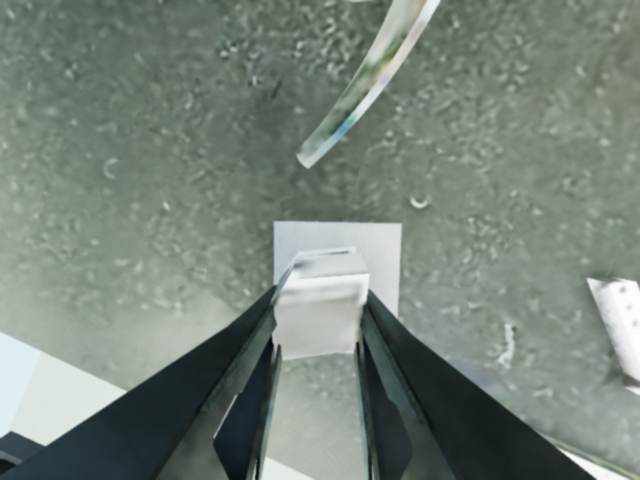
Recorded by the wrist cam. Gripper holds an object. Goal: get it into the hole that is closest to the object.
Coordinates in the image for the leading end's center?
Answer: (318, 295)
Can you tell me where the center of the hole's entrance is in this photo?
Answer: (318, 287)
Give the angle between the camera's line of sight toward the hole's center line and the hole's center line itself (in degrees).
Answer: 16
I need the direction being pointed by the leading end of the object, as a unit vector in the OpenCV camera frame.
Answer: [0.02, -0.29, 0.96]
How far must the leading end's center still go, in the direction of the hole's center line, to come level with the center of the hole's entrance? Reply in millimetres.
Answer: 32.0 mm
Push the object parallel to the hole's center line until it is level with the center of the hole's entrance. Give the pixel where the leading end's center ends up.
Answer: (319, 277)
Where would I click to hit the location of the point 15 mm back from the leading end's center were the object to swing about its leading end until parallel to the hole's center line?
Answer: (318, 308)
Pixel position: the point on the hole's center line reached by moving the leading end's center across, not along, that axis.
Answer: (318, 308)
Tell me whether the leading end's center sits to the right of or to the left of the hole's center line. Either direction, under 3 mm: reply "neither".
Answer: neither
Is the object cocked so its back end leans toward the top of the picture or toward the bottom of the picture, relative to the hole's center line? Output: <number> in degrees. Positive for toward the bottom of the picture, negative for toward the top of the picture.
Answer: 12
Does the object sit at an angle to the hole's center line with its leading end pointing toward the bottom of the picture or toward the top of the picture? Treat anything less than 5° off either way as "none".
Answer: up
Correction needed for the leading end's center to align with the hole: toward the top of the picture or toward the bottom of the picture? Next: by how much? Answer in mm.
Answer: 5.6 mm down
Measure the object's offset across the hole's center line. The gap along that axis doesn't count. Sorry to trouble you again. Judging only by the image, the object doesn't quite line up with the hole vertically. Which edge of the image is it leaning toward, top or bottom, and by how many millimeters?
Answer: Top, 5.6 mm
